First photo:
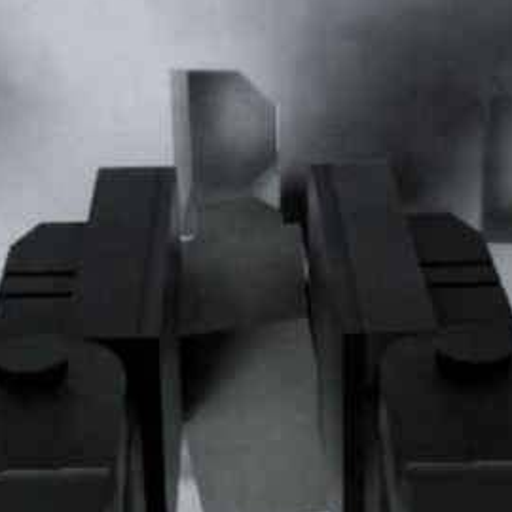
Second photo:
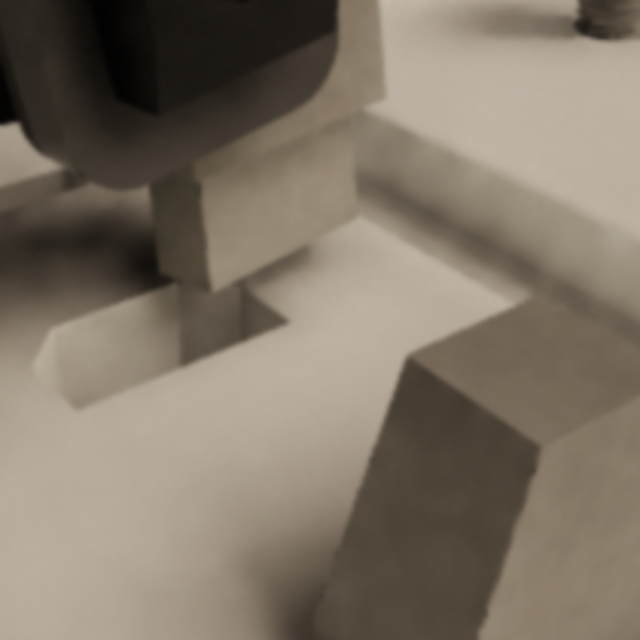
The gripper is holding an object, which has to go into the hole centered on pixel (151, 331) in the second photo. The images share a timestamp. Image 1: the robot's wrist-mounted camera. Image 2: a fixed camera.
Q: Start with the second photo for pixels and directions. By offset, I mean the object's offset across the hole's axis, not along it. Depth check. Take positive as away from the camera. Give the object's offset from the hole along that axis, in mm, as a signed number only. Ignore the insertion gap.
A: +8.1
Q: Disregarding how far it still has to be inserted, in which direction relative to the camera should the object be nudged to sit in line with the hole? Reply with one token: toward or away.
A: toward
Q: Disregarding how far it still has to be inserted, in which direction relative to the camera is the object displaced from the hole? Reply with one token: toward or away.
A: away
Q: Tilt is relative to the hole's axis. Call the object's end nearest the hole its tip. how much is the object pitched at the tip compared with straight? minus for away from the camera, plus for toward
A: +5°
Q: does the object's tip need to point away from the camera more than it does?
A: yes
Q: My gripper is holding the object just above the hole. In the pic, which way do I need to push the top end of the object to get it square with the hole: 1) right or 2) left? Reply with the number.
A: 1
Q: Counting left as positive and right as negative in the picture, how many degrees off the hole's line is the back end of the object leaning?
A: 5°
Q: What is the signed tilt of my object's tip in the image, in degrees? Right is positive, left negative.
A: 5°
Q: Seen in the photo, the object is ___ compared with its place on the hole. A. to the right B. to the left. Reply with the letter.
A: A
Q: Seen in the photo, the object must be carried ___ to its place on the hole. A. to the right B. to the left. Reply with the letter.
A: B
